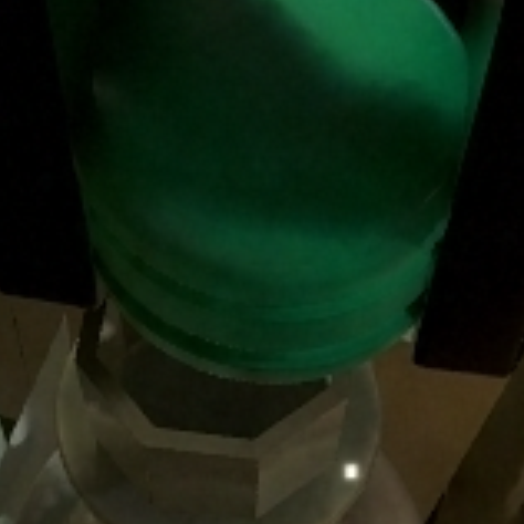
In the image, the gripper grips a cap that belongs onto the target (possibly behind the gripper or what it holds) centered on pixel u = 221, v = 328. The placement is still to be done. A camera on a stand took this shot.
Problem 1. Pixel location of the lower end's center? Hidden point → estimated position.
[272, 221]
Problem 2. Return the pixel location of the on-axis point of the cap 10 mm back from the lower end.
[276, 143]
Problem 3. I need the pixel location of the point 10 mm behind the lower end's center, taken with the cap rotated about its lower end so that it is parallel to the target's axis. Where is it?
[277, 142]
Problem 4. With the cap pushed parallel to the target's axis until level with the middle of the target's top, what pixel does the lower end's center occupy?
[270, 247]
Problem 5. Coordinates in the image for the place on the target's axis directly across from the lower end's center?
[221, 304]
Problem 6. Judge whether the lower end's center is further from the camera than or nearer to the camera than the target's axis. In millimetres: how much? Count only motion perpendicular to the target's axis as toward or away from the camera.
6.8 mm further
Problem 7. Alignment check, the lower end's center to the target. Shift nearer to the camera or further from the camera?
Nearer
